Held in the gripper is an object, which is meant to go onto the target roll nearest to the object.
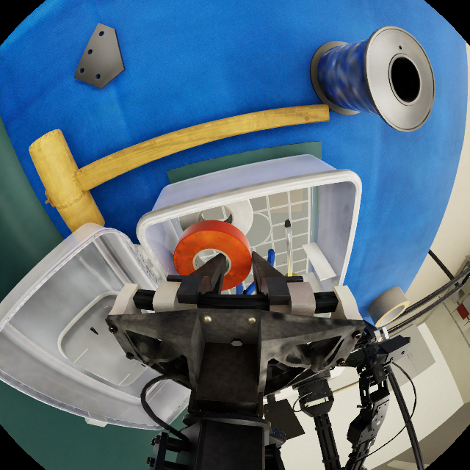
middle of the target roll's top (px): [216, 219]
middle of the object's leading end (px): [213, 252]
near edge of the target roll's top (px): [215, 185]
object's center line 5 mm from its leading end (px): [213, 255]
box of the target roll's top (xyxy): [179, 186, 253, 248]
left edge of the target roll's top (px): [179, 222]
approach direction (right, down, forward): [-0.11, -0.60, 0.80]
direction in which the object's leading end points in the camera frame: [0.00, -0.52, 0.85]
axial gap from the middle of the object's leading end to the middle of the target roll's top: 17.7 mm
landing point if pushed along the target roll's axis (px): [213, 241]
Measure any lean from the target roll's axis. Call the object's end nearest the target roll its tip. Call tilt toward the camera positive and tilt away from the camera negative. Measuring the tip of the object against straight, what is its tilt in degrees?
-5°
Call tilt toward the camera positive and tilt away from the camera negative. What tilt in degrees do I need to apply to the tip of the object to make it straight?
+5°
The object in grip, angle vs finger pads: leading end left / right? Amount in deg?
Unclear from this view: probably between 25° left and 6° right. A closer look or another angle would help.
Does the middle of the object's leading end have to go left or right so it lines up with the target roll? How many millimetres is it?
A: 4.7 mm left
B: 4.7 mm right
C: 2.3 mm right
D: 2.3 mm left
B
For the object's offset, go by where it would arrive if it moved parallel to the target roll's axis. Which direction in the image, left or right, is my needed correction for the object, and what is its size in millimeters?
Right, 4.7 mm
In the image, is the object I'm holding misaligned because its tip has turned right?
Yes
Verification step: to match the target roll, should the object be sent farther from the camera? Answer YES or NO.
NO
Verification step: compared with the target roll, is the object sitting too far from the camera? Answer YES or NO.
YES
